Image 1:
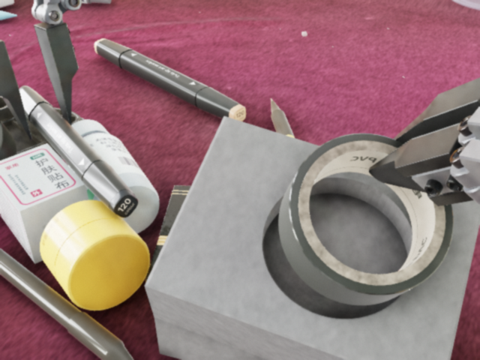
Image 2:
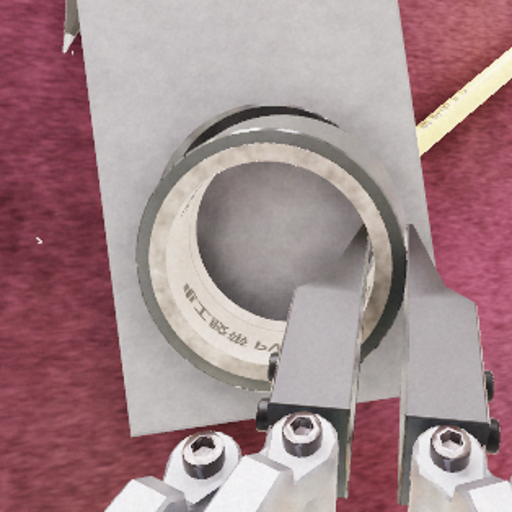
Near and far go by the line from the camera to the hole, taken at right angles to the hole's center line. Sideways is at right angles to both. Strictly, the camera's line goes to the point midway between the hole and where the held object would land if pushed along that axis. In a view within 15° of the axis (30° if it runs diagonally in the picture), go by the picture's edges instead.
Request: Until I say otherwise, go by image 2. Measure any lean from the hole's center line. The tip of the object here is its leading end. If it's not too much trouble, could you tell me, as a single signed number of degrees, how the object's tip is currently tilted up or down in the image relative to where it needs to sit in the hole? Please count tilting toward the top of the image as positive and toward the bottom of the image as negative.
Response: +10.1°
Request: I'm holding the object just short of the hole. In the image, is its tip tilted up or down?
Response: Up
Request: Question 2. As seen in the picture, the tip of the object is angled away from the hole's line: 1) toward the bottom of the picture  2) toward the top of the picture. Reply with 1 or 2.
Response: 2
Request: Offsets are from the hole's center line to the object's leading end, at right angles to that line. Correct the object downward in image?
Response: No
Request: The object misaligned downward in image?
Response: Yes
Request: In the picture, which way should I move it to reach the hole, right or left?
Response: left
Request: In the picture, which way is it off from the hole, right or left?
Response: right
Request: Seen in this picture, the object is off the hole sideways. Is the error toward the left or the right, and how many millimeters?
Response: Toward the right, 4.9 mm
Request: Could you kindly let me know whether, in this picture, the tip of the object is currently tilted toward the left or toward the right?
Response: The tip is tilted toward the right.
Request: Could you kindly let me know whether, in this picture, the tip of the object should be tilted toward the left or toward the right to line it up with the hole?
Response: The tip should be tilted toward the left.
